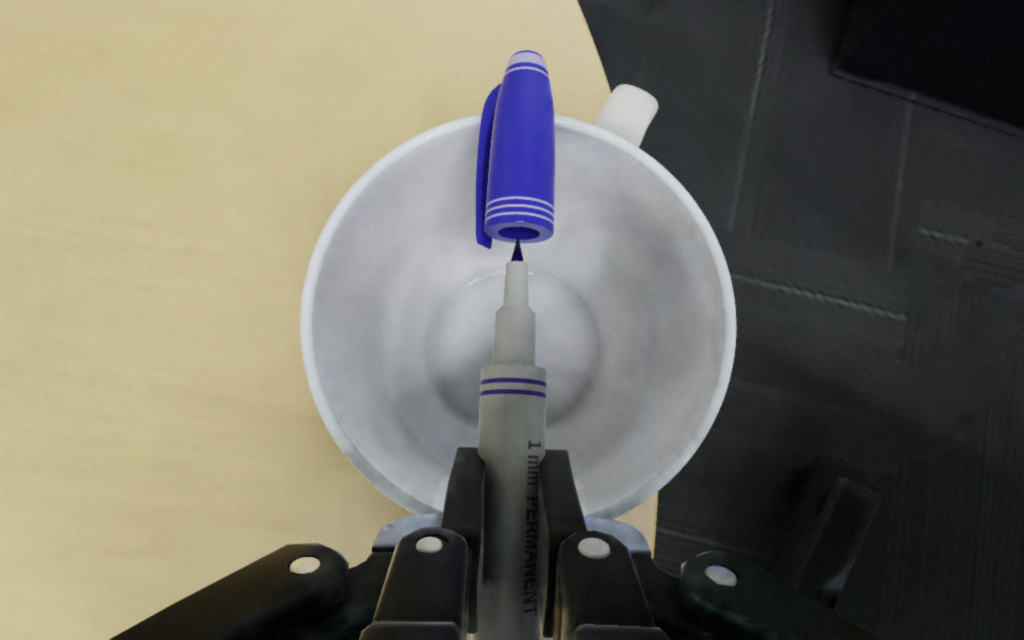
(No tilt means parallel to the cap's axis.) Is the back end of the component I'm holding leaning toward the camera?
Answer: Yes.
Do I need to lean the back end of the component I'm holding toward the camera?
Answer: No.
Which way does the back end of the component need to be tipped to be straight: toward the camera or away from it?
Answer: The back end needs to be tipped away from the camera.
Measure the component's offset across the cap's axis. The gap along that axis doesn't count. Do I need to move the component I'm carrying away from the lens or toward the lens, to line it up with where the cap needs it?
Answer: I need to move it away from the lens.
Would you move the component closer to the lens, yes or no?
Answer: No
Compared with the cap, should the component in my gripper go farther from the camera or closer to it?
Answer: It should go farther from the camera.
